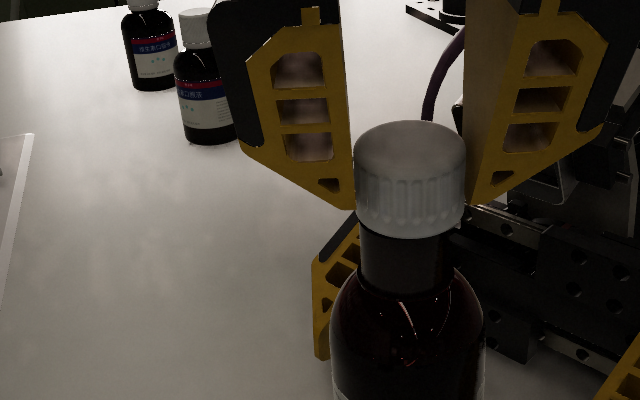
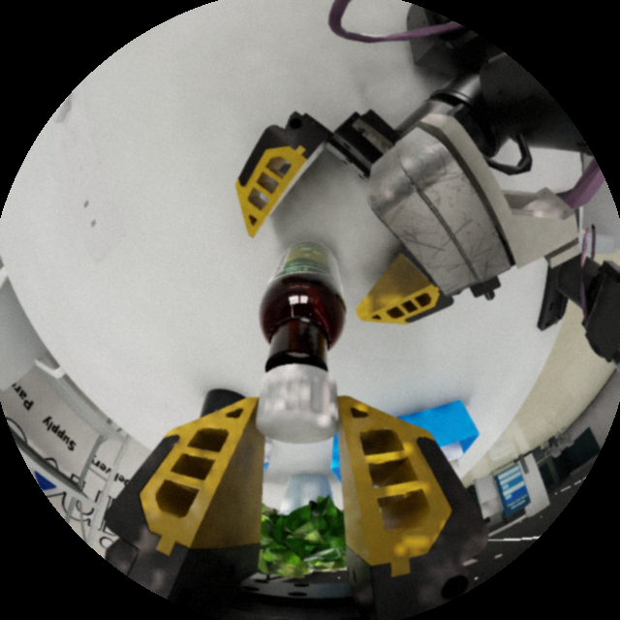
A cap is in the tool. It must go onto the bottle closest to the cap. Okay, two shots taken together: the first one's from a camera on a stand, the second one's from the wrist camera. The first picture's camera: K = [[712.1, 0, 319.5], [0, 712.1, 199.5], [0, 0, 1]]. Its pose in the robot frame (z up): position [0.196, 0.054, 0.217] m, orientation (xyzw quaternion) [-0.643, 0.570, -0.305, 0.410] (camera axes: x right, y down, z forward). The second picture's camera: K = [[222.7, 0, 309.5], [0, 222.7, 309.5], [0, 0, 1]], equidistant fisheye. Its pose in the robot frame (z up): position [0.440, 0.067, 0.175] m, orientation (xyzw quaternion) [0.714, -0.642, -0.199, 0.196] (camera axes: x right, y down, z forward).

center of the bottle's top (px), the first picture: [403, 216]
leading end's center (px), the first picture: [409, 206]
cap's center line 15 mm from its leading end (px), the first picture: [409, 159]
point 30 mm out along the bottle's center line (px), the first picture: [401, 117]
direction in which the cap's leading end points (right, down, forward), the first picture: [0.07, 0.83, 0.56]
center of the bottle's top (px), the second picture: [296, 372]
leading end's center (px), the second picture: [299, 386]
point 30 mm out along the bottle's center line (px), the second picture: [289, 440]
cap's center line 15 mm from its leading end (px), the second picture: [297, 420]
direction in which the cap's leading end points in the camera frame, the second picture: [0.02, -0.61, 0.79]
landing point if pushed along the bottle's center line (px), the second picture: [300, 377]
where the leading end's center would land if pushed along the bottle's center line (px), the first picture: [409, 221]
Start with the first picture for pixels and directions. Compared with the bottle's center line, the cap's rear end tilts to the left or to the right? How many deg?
1° right
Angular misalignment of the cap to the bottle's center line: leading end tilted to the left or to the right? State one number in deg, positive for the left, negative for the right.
+1
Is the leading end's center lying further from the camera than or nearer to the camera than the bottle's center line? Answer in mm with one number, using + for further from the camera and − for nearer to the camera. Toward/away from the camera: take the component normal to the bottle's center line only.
-3.1
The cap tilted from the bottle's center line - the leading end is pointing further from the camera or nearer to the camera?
further
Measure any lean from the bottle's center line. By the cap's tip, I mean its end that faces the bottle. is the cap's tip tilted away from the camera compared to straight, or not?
yes
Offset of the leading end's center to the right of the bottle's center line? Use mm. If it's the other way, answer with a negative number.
+1.6
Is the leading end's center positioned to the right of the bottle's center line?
yes
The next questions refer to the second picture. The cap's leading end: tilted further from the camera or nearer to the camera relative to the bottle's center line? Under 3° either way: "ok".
nearer
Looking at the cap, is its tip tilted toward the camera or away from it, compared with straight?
toward
